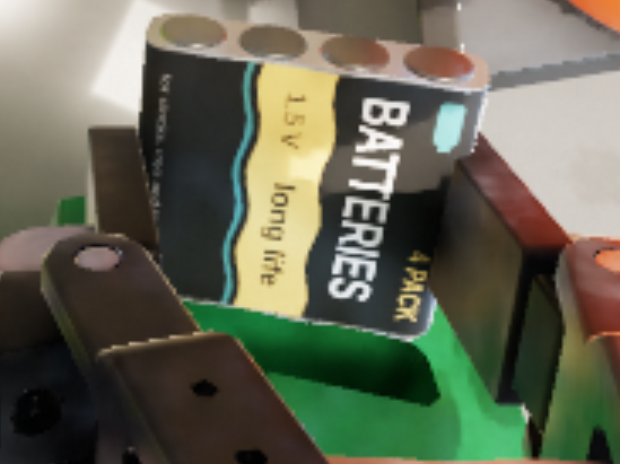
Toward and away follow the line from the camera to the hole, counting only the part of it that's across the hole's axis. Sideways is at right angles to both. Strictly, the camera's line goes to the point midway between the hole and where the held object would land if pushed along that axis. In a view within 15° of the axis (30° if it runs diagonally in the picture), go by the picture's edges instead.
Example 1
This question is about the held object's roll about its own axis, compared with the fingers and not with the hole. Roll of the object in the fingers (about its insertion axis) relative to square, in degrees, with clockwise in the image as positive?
14°
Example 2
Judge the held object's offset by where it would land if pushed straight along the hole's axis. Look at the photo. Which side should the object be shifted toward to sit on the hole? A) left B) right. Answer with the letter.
B
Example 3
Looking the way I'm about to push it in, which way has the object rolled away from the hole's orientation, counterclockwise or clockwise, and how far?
Clockwise, 14°.
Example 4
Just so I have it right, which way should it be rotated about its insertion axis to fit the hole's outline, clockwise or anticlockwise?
Anticlockwise
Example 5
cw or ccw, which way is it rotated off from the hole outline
cw
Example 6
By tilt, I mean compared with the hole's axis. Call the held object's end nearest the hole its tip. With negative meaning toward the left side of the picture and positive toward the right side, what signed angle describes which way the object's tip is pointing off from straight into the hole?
+16°
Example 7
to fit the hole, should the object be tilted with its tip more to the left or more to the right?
left
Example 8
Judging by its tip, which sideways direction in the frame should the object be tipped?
Left
